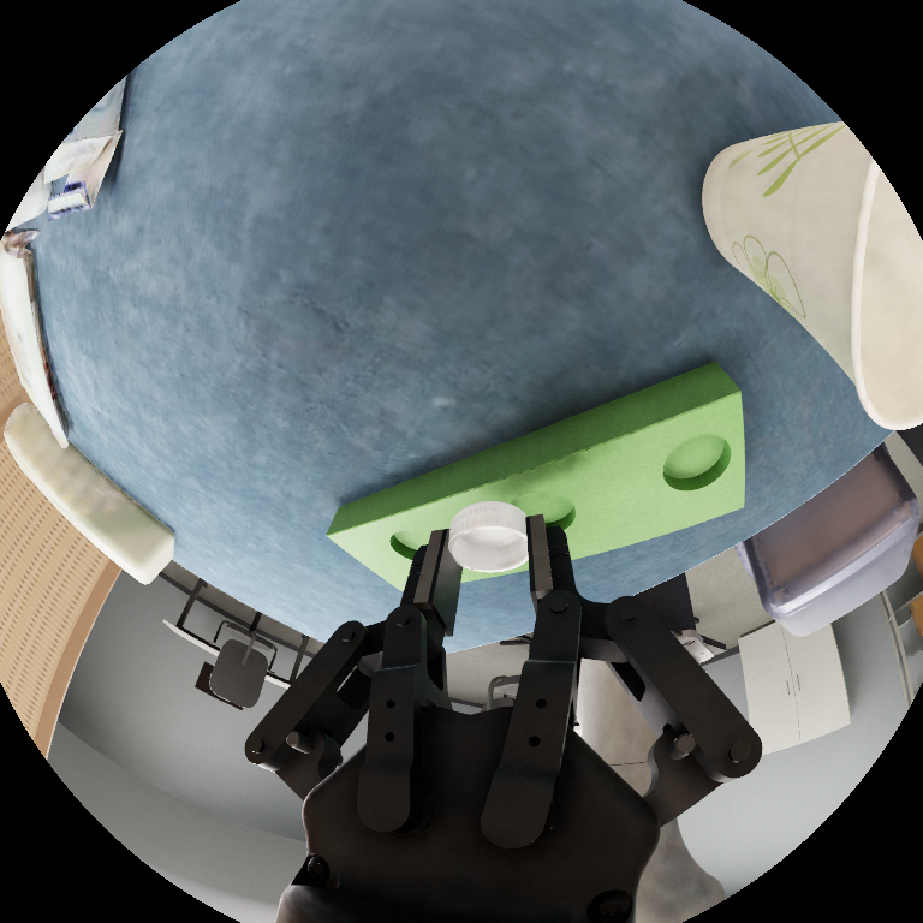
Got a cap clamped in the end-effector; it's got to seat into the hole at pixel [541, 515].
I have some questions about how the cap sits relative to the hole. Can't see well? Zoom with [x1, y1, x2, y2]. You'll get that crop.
[340, 320, 670, 650]
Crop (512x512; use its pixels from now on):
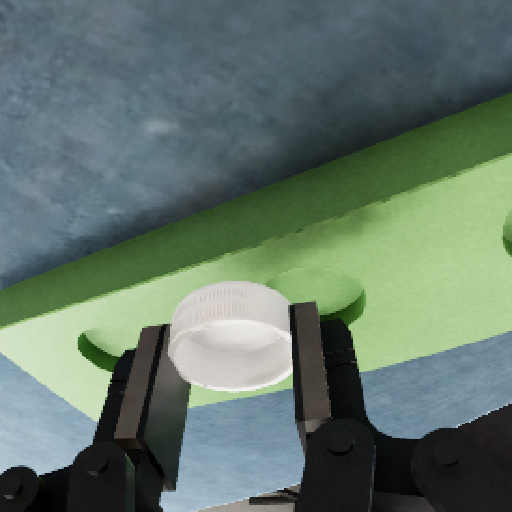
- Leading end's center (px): (234,316)
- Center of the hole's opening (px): (312,303)
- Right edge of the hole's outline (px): (366,304)
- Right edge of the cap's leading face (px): (294,314)
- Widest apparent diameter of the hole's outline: 108 px
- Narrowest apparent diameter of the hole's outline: 67 px
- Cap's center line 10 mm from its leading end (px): (234,348)
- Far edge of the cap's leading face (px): (235,349)
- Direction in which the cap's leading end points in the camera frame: [0.05, -0.68, 0.73]
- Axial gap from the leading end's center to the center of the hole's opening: 20.1 mm
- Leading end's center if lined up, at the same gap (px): (312,358)
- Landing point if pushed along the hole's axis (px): (240,259)
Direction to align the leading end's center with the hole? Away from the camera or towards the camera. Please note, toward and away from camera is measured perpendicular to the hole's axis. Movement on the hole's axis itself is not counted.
Away
